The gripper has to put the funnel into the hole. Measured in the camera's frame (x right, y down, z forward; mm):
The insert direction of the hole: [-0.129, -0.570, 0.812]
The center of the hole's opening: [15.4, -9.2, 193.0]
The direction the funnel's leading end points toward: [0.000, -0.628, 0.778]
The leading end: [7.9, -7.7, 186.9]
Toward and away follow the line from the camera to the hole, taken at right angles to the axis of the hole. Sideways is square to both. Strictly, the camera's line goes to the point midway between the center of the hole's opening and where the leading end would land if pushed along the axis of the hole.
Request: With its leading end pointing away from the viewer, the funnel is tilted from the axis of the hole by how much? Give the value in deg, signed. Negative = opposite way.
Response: -1
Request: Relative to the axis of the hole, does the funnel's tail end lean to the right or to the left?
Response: left
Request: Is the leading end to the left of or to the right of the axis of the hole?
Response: left
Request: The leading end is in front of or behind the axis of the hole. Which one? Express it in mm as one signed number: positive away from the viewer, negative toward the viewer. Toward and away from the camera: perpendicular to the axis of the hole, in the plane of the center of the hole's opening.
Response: -4.7
